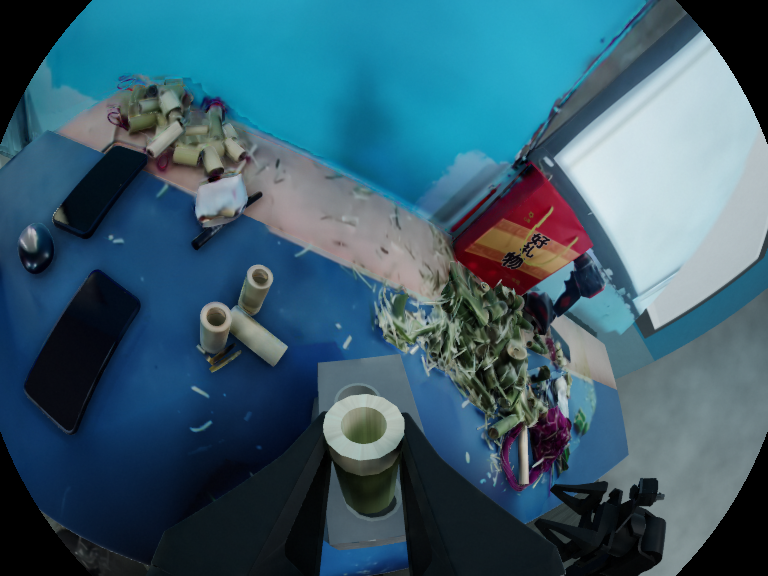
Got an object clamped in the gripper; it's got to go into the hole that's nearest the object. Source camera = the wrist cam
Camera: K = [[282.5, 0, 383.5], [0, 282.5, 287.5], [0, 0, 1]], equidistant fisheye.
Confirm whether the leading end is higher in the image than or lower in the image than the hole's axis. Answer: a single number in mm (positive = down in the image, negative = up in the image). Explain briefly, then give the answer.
Leading end at (368, 490), hole at (373, 494)
Gap along the axis ≈ 34.3 mm
Pushed straight in, it lands at (370, 504)
Its miss has a component of 10.8 px down in the image
Scale that way ≈ 1.47 px/mm
Offset = 10.8 / 1.47 = 7.3 mm
So: 7.3

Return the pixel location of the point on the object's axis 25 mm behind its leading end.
(366, 471)

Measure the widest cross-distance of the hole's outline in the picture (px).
52

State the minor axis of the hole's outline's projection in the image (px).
45

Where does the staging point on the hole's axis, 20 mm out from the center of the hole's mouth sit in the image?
(372, 485)

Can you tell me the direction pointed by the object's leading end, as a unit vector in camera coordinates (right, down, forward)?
[-0.02, 0.88, 0.48]

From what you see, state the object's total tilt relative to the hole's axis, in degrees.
4
